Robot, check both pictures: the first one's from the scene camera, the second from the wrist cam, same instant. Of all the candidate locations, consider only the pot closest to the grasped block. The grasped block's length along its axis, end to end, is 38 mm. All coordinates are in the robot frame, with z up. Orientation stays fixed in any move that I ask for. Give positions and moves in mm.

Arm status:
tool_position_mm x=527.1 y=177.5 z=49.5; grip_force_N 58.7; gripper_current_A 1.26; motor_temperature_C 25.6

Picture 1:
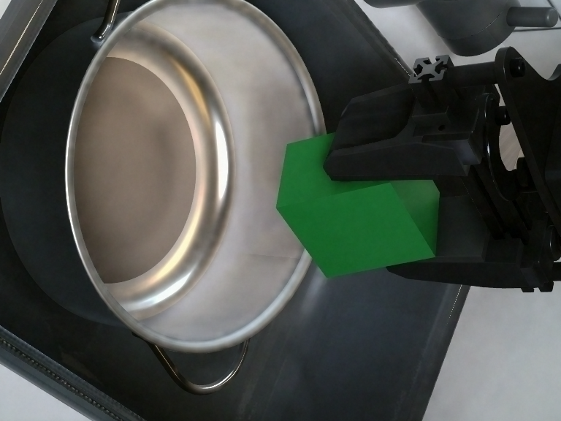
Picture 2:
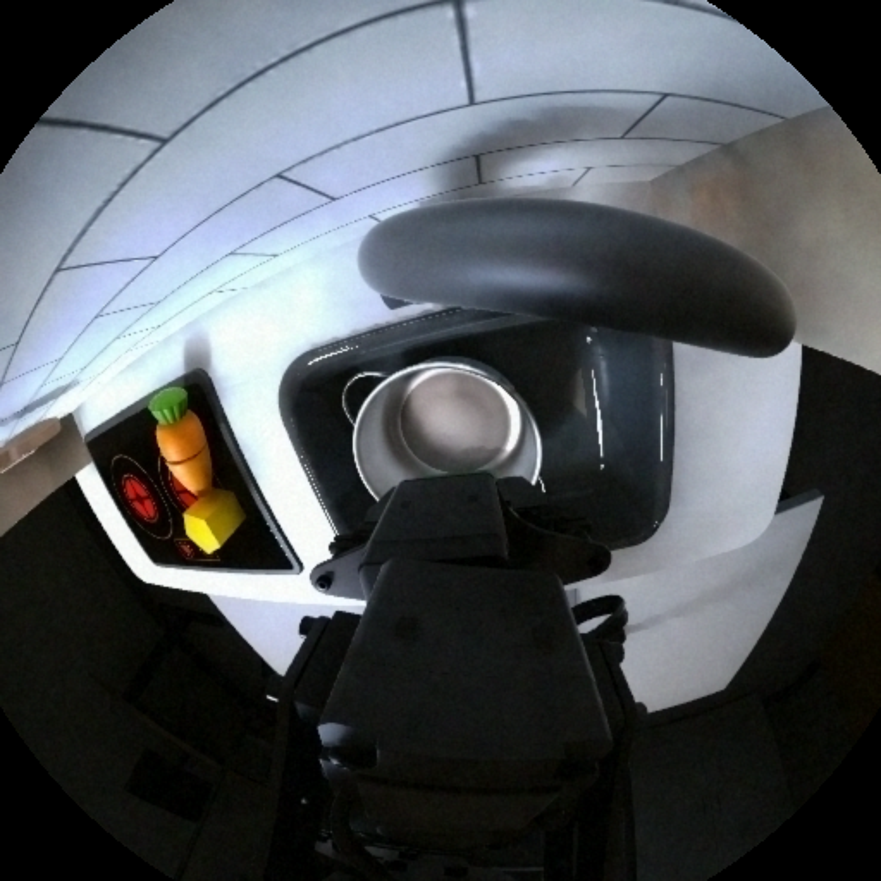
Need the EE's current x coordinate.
527.1 mm
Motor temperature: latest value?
25.6 C
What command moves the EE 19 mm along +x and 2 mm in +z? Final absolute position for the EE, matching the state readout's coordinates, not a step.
x=546.1 y=177.5 z=51.5
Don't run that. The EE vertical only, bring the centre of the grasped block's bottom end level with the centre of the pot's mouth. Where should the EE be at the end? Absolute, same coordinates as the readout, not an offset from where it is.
x=527.1 y=177.5 z=13.1
